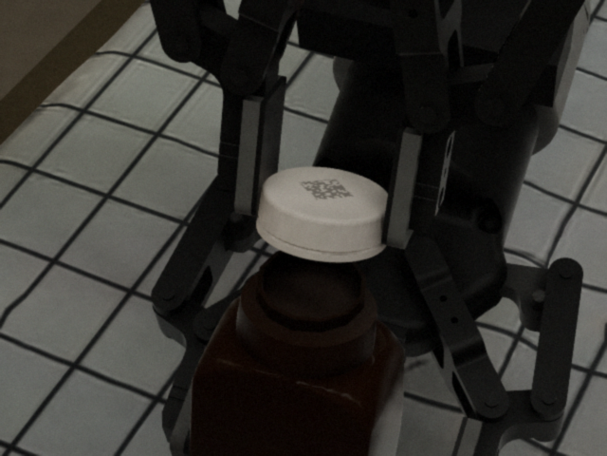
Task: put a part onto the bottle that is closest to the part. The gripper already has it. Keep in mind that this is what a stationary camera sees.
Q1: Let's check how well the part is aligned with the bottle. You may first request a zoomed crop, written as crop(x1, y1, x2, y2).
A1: crop(170, 80, 440, 350)
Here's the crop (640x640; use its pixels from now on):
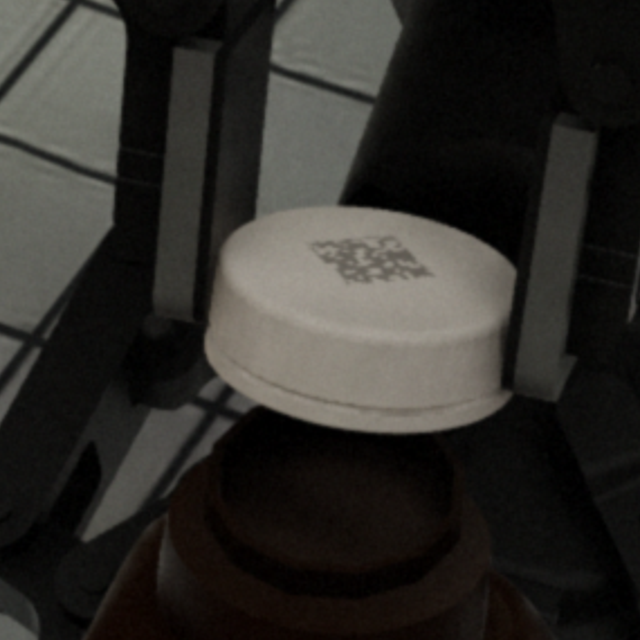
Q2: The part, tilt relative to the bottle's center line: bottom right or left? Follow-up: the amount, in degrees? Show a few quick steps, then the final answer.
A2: Bottom at (360, 361)
10 mm back along its center line: (370, 288)
If it were straight, that would be at (364, 301)
The difference has a component of 5.1 px right
At about 8.19 px/mm, that's 5.1 / 8.19 = 0.6 mm
Its tail end leans asin(0.6 / 10) = 3° that way, so its bottom points left
=> left, 3°
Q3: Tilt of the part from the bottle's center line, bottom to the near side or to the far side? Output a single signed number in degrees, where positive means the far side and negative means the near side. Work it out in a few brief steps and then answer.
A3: Bottom at (360, 361)
10 mm back along its center line: (370, 288)
If it were straight, that would be at (364, 301)
The difference has a component of 16.1 px to the far side
At about 5.48 px/mm, that's 16.1 / 5.48 = 2.9 mm
Its tail end leans asin(2.9 / 10) = 17° that way, so its bottom points to the near side
=> -17
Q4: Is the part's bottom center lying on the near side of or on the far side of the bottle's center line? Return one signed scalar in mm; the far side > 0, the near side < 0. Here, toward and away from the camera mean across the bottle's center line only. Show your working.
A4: Bottom at (360, 361), bottle at (336, 479)
Gap along the axis ≈ 18.3 mm
Pushed straight on, it lands at (352, 468)
Its miss has a component of 11.8 px to the far side
Scale that way ≈ 5.55 px/mm
Offset = 11.8 / 5.55 = 2.1 mm
=> 2.1
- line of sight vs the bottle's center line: 46°
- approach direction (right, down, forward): [-0.04, 0.73, 0.68]
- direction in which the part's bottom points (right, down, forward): [-0.12, 0.90, 0.43]
